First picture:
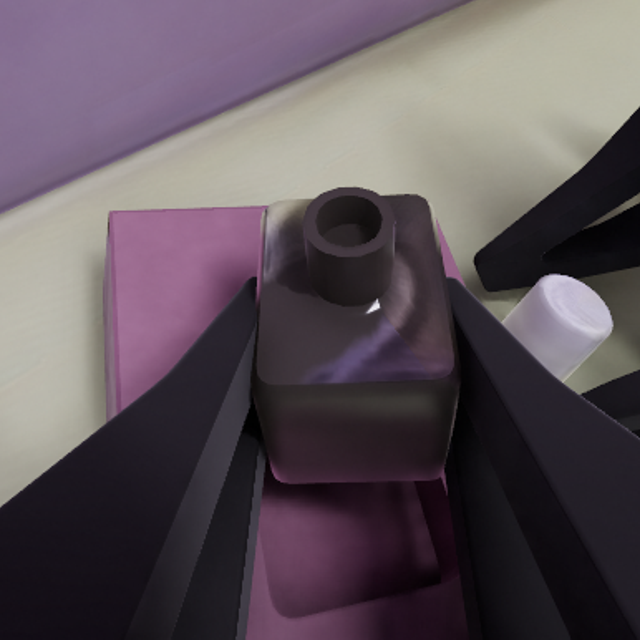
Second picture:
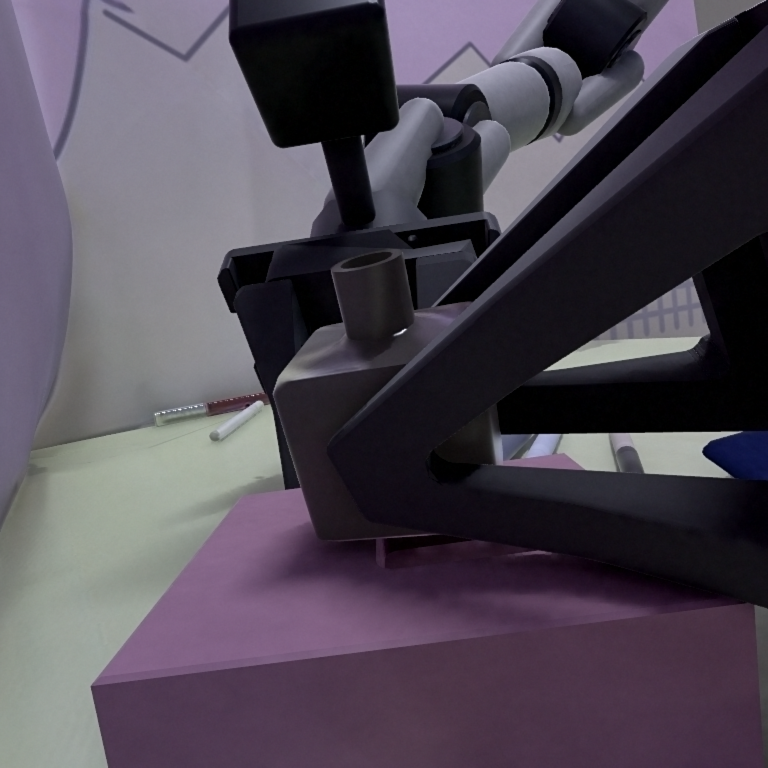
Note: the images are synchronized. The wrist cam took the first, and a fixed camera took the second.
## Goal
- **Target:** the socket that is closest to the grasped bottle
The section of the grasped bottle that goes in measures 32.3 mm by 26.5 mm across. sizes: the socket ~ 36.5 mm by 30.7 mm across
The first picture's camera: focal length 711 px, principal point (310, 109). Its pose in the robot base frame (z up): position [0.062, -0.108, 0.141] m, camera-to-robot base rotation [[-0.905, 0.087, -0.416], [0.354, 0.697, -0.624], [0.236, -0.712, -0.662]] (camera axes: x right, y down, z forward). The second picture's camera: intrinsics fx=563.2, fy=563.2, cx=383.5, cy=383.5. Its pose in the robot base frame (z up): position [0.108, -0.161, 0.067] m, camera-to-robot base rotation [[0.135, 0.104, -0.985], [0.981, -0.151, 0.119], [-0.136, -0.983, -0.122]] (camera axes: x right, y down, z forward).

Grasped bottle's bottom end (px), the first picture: (354, 384)
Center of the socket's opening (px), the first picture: (346, 464)
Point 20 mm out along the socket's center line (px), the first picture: (384, 409)
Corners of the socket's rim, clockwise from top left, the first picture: (233, 364), (398, 347), (474, 577), (274, 623)
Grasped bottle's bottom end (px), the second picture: (416, 494)
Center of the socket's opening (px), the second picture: (478, 519)
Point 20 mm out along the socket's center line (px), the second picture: (465, 408)
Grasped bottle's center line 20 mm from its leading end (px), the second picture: (391, 396)
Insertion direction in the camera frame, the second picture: [0.14, 0.98, 0.12]
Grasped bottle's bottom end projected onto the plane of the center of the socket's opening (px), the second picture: (419, 520)
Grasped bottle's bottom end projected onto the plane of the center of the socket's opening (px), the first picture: (346, 397)
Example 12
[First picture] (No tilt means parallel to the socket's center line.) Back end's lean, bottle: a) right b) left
b
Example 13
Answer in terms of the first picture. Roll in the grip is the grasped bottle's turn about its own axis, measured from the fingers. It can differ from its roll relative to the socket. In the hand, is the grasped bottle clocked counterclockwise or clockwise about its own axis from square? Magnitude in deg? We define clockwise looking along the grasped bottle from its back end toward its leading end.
1 deg counterclockwise
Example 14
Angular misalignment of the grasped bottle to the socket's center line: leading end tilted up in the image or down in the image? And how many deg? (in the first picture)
2 deg down
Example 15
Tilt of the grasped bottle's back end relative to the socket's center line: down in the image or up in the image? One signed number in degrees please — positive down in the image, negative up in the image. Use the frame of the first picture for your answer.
-2
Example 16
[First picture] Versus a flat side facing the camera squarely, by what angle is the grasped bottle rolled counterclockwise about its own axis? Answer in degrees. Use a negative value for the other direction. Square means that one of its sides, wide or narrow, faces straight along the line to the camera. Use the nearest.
4
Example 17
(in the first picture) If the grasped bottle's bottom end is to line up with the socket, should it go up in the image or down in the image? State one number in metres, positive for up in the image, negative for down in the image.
-0.011
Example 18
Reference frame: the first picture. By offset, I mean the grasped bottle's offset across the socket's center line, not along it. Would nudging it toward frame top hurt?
Yes
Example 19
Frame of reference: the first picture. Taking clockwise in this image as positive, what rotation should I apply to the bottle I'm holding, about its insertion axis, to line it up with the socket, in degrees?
-14°
